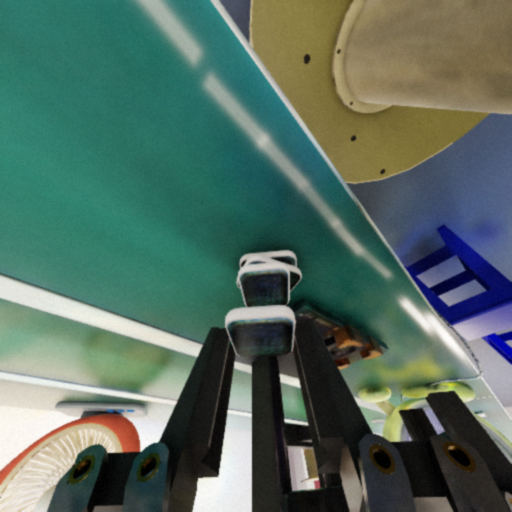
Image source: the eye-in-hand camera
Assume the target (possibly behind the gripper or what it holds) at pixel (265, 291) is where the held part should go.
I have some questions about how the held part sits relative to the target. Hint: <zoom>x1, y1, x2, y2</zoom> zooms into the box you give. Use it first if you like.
<zoom>190, 210, 350, 370</zoom>
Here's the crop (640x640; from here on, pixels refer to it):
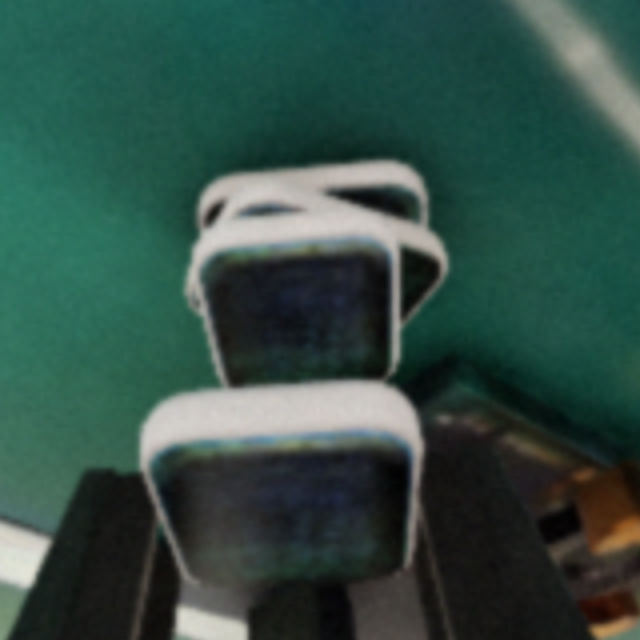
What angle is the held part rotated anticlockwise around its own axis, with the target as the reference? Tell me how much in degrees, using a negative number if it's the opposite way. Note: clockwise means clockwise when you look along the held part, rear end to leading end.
-1
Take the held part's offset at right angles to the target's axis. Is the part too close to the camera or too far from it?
Too close
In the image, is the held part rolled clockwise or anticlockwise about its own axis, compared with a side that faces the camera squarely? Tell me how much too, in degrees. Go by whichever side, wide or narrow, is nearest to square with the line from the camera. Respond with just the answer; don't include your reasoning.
anticlockwise, 3 degrees
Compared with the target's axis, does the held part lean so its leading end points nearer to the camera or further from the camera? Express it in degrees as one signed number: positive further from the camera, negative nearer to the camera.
1
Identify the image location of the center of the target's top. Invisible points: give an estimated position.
(302, 326)
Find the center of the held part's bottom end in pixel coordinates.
(285, 454)
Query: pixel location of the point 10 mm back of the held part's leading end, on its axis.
(288, 518)
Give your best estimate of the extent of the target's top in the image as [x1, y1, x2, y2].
[195, 235, 399, 399]
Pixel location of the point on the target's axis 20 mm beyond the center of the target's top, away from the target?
(310, 418)
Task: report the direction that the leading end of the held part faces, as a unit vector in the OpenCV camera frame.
[-0.02, -0.65, 0.76]
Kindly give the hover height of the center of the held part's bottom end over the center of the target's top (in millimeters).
30.6 mm
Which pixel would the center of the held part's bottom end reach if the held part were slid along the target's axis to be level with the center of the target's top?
(277, 301)
